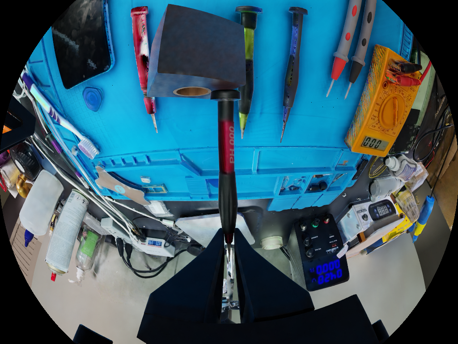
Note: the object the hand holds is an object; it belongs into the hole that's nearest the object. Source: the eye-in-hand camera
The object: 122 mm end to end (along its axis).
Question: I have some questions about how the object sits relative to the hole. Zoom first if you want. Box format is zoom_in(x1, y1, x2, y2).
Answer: zoom_in(150, 30, 320, 200)
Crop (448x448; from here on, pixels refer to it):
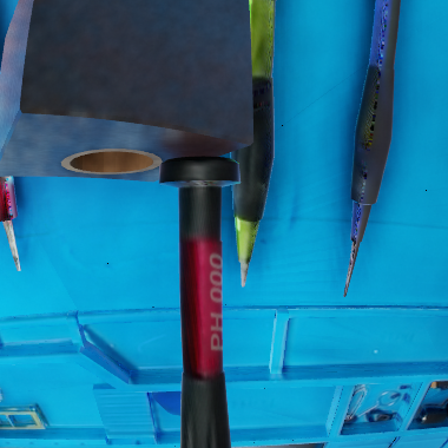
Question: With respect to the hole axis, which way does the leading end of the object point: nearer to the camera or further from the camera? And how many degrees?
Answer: Nearer, 8.7°
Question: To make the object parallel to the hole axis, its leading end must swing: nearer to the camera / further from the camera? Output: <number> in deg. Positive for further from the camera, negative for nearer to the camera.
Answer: 8.7
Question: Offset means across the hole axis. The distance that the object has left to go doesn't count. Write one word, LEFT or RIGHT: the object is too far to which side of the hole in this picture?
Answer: RIGHT
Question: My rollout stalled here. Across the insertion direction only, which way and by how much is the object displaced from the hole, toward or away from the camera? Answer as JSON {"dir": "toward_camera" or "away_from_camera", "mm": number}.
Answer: {"dir": "toward_camera", "mm": 8.1}
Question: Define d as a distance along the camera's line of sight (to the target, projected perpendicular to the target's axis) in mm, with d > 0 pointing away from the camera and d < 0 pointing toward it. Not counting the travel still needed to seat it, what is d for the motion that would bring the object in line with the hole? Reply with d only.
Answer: 8.1
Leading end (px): [199, 160]
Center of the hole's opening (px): [111, 163]
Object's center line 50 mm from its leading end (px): [204, 409]
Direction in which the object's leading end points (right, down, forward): [-0.02, -0.92, -0.39]
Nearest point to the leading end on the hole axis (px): [111, 171]
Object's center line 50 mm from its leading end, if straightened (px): [200, 424]
